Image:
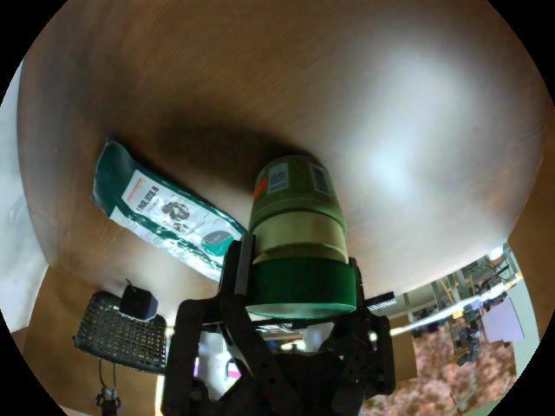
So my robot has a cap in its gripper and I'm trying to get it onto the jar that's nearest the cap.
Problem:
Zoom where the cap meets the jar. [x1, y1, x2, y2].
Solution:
[220, 180, 400, 360]
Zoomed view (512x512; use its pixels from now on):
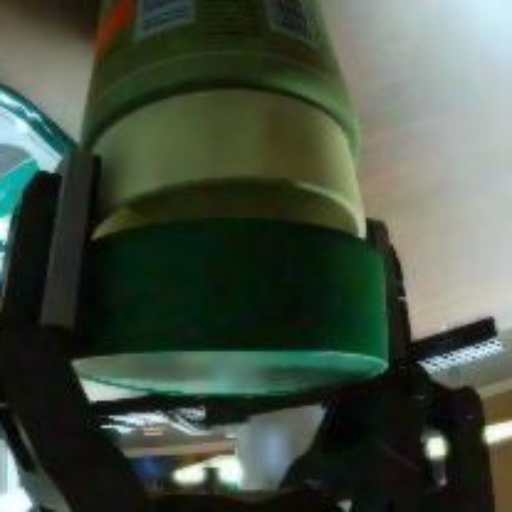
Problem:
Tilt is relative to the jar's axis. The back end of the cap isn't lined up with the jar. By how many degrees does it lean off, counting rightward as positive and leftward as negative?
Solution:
-3°
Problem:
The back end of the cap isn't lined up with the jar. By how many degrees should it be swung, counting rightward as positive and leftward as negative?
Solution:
+3°
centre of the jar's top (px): [225, 253]
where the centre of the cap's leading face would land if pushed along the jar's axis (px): [225, 261]
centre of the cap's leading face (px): [226, 279]
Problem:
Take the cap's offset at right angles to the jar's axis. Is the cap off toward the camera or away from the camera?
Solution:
away from the camera
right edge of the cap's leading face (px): [379, 272]
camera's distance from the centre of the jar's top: 12.8 cm
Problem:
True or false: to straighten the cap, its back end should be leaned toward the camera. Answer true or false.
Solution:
true
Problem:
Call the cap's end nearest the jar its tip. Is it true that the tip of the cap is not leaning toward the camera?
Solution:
No
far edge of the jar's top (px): [228, 302]
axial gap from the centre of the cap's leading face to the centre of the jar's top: 4.5 mm
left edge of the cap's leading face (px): [74, 276]
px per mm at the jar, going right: 4.6
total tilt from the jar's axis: 6°
